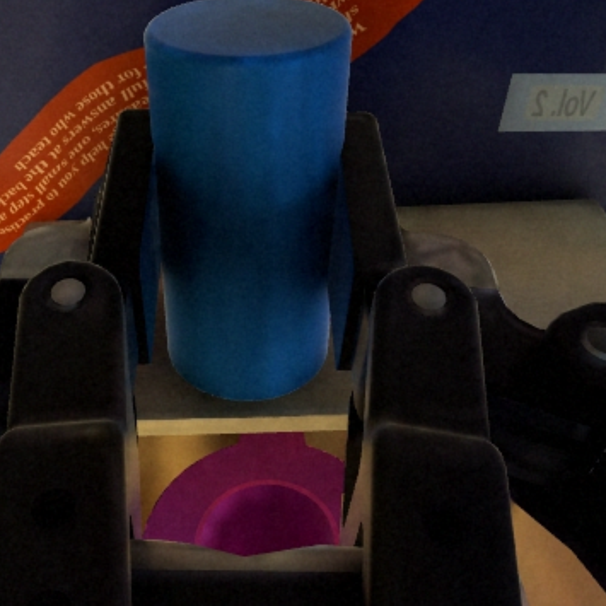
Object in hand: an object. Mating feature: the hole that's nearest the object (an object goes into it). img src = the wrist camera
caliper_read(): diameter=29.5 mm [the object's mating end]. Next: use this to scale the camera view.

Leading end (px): [247, 346]
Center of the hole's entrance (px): [266, 541]
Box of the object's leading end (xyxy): [168, 298, 327, 404]
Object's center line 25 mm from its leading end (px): [246, 232]
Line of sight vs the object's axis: 49 degrees
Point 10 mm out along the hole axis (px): [264, 516]
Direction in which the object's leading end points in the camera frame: [0.03, 0.82, 0.57]
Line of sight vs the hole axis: 32 degrees
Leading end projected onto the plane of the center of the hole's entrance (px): [266, 532]
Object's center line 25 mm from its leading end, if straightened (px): [236, 238]

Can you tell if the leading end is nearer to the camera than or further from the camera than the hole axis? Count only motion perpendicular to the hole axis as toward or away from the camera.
Further

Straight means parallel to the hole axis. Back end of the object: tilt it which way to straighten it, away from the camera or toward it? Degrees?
Toward the camera, 4°
